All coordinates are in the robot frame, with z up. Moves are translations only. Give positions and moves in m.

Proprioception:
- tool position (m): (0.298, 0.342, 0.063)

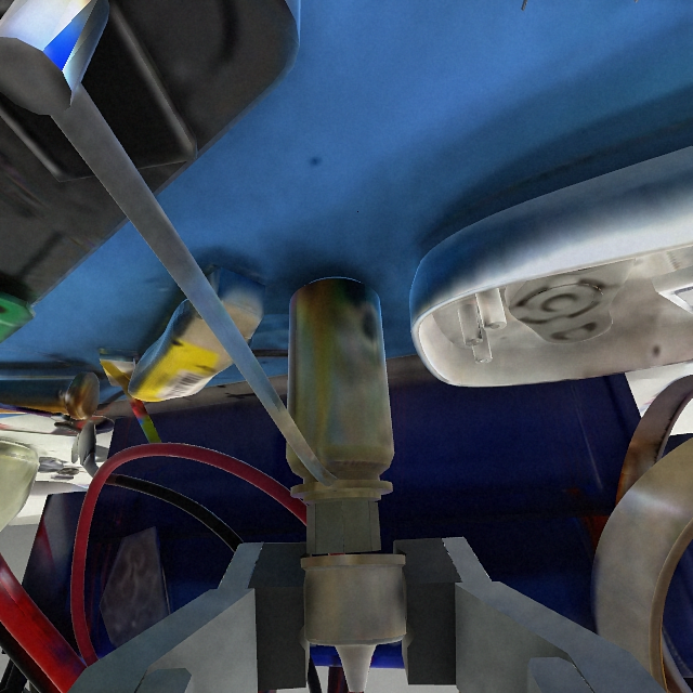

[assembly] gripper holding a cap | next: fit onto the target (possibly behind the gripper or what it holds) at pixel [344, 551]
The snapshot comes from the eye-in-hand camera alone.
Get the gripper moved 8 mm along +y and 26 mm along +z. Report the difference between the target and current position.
(0.000, 0.008, 0.026)
